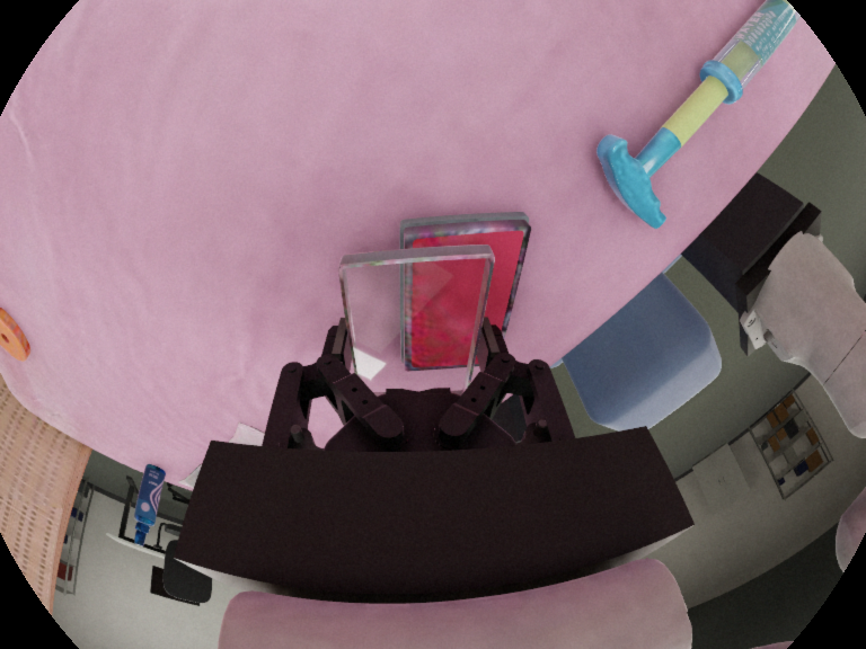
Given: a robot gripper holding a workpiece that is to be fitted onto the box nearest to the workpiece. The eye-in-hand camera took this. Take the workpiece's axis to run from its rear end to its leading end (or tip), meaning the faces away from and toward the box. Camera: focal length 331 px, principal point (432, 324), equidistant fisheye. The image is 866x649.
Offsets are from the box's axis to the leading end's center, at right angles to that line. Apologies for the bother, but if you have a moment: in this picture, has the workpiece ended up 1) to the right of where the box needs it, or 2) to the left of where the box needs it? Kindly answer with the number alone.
2

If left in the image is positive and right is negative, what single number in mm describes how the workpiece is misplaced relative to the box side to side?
+33 mm

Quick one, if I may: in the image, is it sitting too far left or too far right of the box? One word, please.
left

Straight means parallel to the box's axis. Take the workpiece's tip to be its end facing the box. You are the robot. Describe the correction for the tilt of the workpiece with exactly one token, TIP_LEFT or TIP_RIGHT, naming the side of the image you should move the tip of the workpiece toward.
TIP_LEFT

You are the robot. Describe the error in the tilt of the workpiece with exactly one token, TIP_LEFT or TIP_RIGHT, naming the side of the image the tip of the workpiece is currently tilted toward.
TIP_RIGHT

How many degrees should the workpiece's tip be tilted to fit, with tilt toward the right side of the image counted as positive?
-3°
